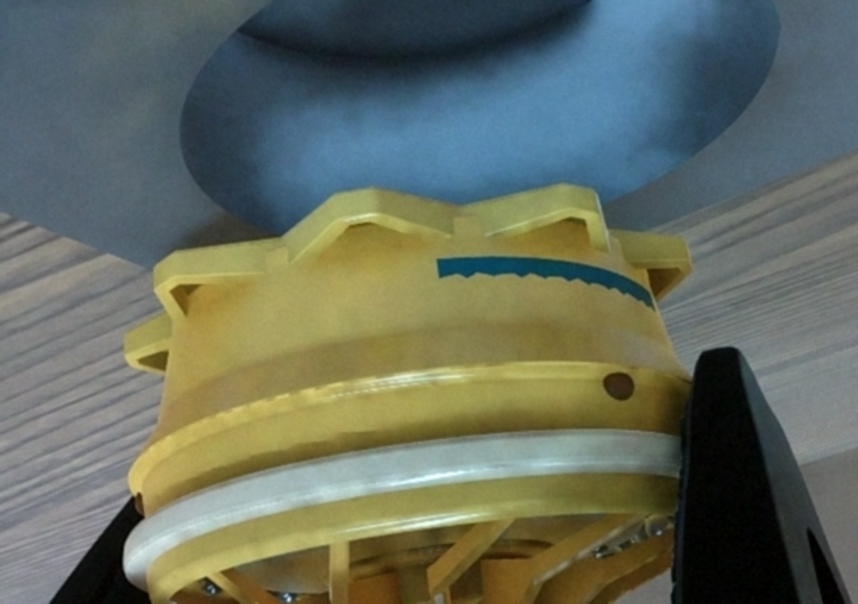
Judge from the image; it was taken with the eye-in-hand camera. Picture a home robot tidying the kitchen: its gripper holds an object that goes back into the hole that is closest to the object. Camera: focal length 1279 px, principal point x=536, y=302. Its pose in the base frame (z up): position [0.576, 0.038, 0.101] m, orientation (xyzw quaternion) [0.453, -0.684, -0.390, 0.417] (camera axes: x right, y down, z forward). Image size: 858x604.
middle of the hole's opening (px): x=488, y=113
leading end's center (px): x=412, y=304
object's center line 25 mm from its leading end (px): x=448, y=577
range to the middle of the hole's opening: 11.4 cm
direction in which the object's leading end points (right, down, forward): [-0.15, -0.93, 0.35]
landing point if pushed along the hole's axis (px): x=389, y=185
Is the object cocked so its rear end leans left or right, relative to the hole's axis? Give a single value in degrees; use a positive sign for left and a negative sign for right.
4
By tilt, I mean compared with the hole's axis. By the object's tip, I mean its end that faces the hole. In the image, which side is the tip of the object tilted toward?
Right
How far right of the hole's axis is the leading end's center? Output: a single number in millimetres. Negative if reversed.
-10.3
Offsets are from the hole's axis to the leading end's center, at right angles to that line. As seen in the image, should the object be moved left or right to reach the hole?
Right
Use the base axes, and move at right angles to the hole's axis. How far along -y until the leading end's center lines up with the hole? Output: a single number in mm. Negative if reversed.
12.1
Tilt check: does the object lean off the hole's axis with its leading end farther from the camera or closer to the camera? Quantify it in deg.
0°
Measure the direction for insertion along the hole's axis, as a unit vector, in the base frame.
[0.00, 0.00, -1.00]
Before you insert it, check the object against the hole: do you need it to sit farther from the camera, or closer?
Closer
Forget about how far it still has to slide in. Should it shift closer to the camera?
Yes
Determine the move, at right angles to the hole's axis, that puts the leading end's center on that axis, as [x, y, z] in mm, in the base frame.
[7.2, -12.1, 0.0]
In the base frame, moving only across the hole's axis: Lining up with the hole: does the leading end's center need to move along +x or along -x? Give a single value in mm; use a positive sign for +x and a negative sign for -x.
7.2
